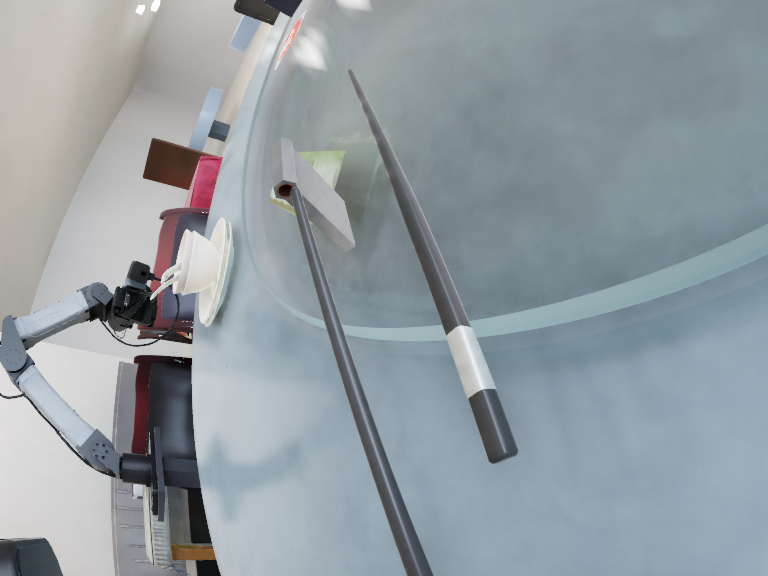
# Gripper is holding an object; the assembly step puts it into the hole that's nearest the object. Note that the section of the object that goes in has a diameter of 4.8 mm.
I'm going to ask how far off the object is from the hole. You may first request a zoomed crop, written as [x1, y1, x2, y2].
[230, 160, 330, 260]
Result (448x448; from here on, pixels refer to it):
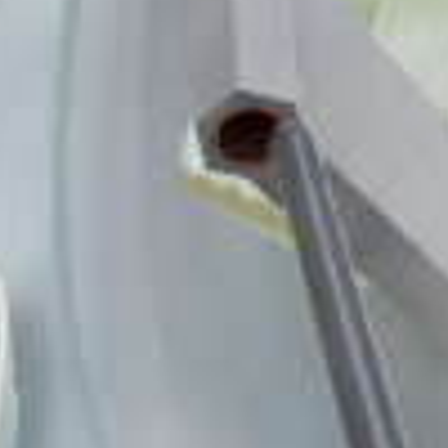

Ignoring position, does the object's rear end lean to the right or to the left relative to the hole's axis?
right

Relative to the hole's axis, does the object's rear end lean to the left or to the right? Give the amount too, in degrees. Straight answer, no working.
right, 7 deg

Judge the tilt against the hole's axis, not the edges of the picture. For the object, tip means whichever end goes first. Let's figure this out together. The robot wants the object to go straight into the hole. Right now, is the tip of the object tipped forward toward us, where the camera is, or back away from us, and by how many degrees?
Forward toward us, 10 degrees.

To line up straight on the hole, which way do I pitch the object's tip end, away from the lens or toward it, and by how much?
Away from the lens, 10°

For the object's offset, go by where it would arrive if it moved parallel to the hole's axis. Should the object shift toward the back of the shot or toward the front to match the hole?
Toward the back

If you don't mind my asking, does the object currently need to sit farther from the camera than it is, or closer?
farther

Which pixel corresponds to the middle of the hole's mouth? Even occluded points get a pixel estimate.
(250, 136)

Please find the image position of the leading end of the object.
(288, 132)

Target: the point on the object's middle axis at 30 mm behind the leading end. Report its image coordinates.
(356, 374)

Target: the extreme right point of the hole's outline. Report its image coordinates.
(283, 133)

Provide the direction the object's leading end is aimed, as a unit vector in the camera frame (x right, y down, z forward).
[-0.32, -0.84, 0.44]

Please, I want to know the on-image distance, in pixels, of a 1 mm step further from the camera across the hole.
8.2

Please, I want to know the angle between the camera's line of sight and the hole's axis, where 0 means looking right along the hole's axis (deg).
36 deg

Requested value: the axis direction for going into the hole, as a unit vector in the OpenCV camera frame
[-0.23, -0.77, 0.60]

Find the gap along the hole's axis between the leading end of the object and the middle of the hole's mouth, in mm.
1.2 mm

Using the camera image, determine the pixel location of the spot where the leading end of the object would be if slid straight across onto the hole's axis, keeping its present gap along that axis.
(250, 144)

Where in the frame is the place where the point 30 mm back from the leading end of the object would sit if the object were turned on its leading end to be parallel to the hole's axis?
(312, 342)

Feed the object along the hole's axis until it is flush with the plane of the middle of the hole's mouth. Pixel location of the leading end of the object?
(288, 124)
